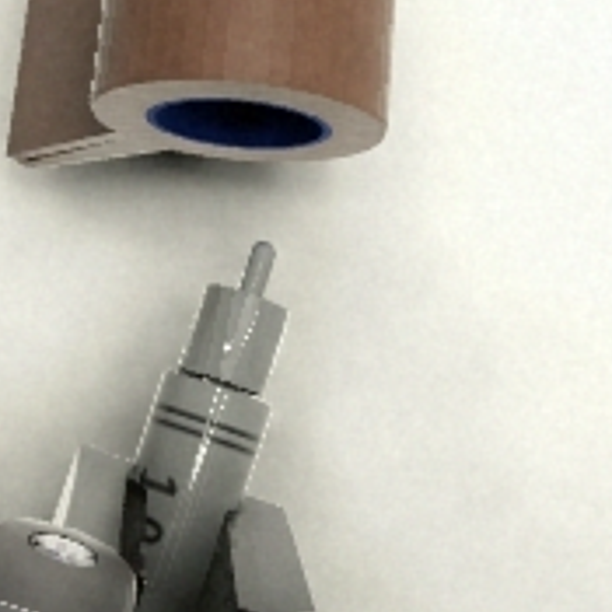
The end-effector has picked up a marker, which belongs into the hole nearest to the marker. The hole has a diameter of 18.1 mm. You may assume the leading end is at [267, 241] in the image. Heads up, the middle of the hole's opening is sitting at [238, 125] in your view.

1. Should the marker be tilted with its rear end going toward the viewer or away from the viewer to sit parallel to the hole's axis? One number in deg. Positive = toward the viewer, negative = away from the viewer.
0
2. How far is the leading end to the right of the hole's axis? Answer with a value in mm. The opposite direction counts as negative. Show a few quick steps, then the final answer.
Leading end at [267, 241], hole at [238, 125]
Gap along the axis ≈ 10.8 mm
Pushed straight in, it lands at [275, 147]
Its miss has a component of 38.7 px to the right
Scale that way ≈ 9.16 px/mm
Offset = 38.7 / 9.16 = 4.2 mm
So: +4.2
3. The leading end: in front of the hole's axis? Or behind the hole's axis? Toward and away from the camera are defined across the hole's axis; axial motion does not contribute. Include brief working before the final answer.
Leading end at [267, 241], hole at [238, 125]
Gap along the axis ≈ 10.8 mm
Pushed straight in, it lands at [275, 147]
Its miss has a component of 18.2 px away from the viewer
Scale that way ≈ 2.32 px/mm
Offset = 18.2 / 2.32 = 7.8 mm
So: behind
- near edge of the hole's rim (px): [239, 101]
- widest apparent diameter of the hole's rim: 170 px
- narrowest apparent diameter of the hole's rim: 45 px
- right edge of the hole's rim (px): [323, 133]
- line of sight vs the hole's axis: 75 degrees
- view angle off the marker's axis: 80 degrees
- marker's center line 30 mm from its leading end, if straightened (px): [243, 527]
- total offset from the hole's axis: 8.9 mm
